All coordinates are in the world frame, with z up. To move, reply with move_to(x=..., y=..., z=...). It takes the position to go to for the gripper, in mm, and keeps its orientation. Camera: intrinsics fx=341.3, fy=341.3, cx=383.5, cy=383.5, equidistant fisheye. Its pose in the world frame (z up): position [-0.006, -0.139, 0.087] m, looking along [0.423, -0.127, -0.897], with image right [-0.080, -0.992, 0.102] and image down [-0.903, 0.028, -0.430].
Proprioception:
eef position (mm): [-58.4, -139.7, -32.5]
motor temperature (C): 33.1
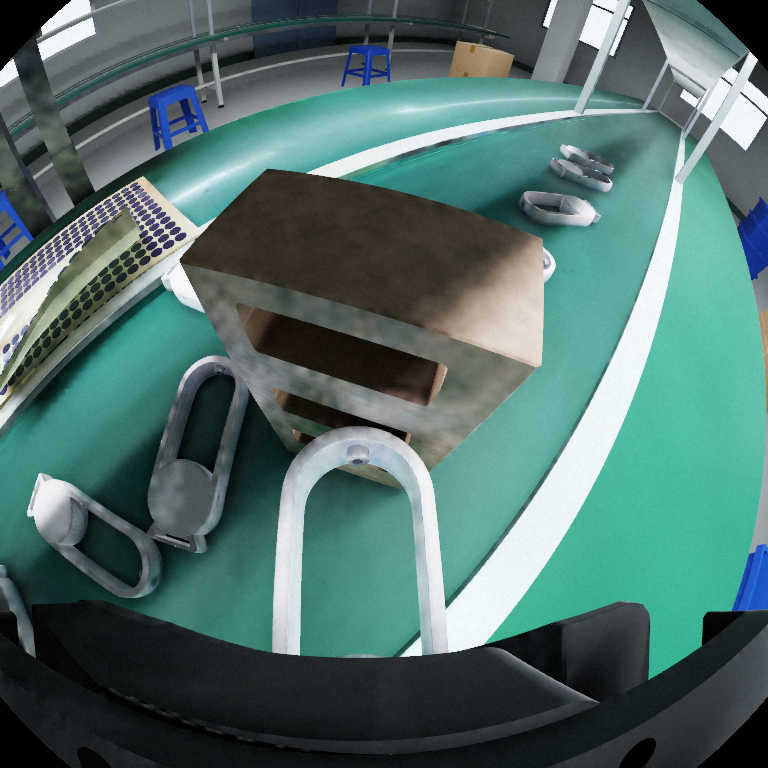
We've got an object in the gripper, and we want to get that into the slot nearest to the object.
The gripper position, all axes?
[-58.4, -139.7, -32.5]
